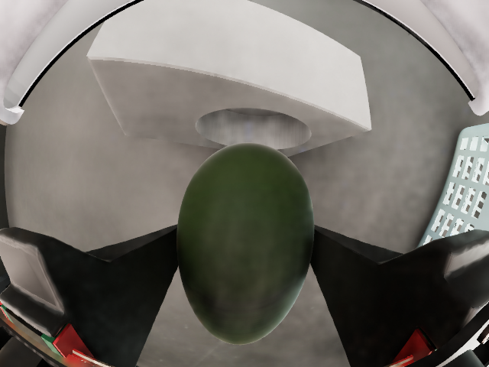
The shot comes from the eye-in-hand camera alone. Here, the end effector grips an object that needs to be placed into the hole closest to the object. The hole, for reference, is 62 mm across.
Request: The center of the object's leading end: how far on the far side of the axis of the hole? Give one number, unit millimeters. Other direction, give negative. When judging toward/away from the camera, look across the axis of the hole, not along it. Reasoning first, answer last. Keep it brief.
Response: Leading end at (252, 145), hole at (252, 133)
Gap along the axis ≈ 8.4 mm
Pushed straight in, it lands at (253, 130)
Its miss has a component of 3.7 px to the near side
Scale that way ≈ 0.65 px/mm
Offset = 3.7 / 0.65 = 5.7 mm
Final answer: -5.7
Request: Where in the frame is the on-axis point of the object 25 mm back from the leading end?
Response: (248, 195)
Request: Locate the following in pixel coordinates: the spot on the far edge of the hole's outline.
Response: (251, 149)
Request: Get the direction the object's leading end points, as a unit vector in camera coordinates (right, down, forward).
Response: [0.08, -0.99, 0.13]
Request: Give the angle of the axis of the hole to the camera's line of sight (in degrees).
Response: 70
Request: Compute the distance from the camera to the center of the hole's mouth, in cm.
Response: 11.6 cm
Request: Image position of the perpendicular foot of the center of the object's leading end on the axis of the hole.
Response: (251, 148)
